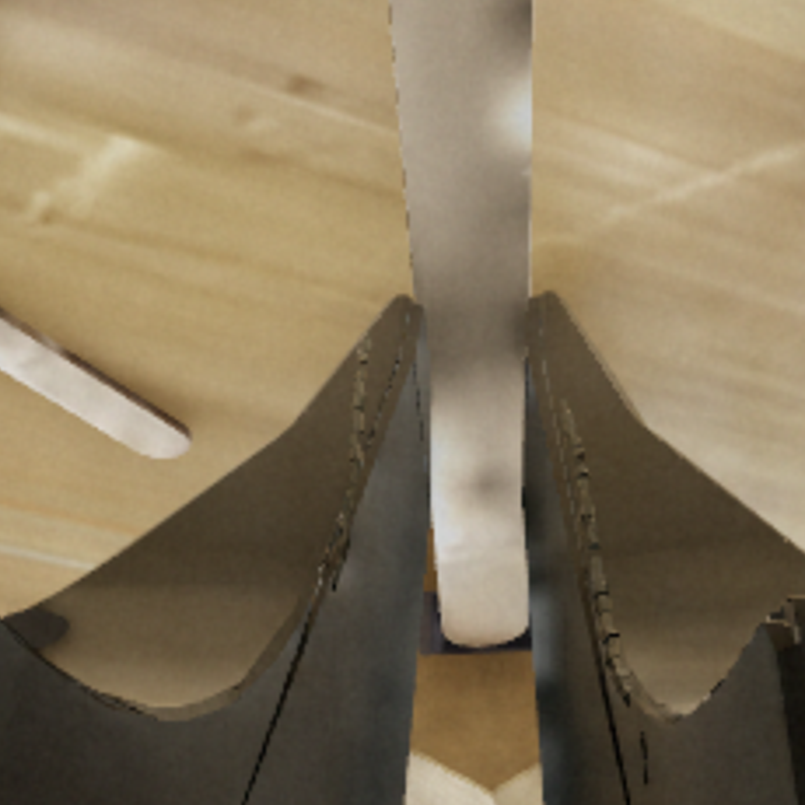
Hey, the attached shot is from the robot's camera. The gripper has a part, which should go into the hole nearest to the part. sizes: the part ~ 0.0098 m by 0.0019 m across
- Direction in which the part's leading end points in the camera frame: [0.01, 0.60, 0.80]
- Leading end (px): [485, 639]
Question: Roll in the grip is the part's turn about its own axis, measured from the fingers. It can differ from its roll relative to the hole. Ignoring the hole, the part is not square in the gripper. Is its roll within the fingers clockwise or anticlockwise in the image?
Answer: Anticlockwise
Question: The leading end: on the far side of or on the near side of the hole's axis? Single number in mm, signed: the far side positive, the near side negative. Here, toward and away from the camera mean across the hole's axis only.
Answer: -3.4
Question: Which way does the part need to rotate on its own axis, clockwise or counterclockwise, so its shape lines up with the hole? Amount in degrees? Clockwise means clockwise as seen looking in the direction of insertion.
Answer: 5° clockwise
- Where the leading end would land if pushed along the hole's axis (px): [488, 649]
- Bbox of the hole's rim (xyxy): [428, 589, 555, 651]
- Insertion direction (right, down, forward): [0.11, 0.58, 0.81]
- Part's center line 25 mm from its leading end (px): [481, 537]
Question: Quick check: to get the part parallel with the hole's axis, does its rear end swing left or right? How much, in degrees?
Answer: 6° left
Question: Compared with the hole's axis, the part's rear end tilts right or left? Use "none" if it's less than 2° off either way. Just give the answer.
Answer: Right
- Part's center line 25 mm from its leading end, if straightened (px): [456, 543]
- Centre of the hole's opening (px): [491, 620]
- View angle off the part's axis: 25°
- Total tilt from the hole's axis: 6°
